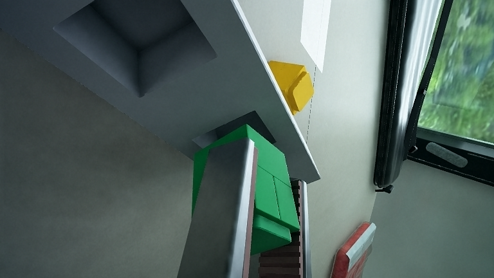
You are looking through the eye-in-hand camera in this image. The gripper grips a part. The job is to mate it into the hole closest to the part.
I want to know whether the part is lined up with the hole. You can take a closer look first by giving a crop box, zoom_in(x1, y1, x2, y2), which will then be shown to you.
zoom_in(150, 40, 320, 210)
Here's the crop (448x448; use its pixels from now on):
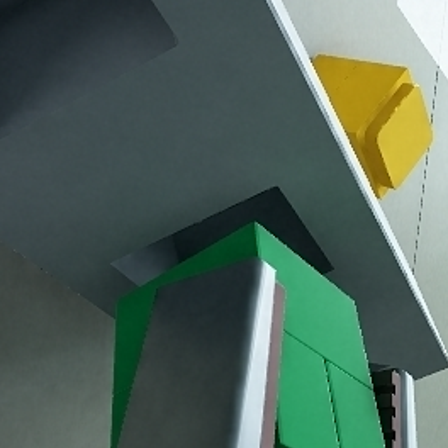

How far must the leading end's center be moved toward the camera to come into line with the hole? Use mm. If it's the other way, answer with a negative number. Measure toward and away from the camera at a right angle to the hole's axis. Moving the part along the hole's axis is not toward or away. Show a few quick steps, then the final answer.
Leading end at (238, 301), hole at (230, 266)
Gap along the axis ≈ 7.6 mm
Pushed straight in, it lands at (229, 267)
Its miss has a component of 1.0 px away from the camera
Scale that way ≈ 2.86 px/mm
Offset = 1.0 / 2.86 = 0.3 mm
Final answer: +0.3

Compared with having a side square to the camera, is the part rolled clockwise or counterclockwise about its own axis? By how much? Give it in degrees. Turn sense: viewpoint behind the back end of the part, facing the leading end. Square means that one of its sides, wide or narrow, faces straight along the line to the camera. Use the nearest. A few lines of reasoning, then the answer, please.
Across its leading end, its midline runs from (174, 334) to (309, 264)
Square to the camera, that would run from (152, 309) to (323, 293)
So it's rolled about 35° counterclockwise
Final answer: counterclockwise, 35 degrees

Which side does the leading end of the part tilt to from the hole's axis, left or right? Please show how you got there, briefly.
Leading end at (238, 301)
10 mm back along its center line: (242, 347)
If it were straight, that would be at (250, 348)
The difference has a component of 7.7 px left
At about 5.66 px/mm, that's 7.7 / 5.66 = 1.4 mm
Its back end leans asin(1.4 / 10) = 8° that way, so its leading end points right
Final answer: right

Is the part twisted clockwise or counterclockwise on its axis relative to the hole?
counterclockwise

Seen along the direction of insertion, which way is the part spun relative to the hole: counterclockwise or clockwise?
It's spun counterclockwise.

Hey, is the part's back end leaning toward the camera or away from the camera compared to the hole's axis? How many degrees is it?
toward, 5 degrees

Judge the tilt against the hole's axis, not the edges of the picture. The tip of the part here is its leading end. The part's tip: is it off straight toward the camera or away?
Away, by 5°.
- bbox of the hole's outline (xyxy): [109, 184, 334, 330]
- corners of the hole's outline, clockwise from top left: (109, 263), (277, 184), (334, 269), (193, 330)
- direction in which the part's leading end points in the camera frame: [-0.09, -0.78, 0.62]
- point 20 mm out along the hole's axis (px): (254, 358)
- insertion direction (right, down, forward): [-0.23, -0.81, 0.54]
